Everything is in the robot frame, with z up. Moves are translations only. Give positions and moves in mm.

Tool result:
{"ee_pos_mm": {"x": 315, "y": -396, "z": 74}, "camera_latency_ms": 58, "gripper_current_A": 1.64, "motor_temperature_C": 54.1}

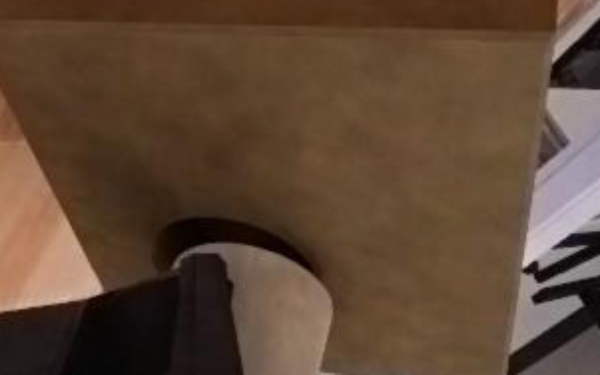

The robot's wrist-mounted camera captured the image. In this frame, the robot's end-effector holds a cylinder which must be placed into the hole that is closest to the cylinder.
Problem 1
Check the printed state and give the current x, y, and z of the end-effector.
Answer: {"x": 315, "y": -396, "z": 74}

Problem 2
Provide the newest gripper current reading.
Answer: 1.64 A
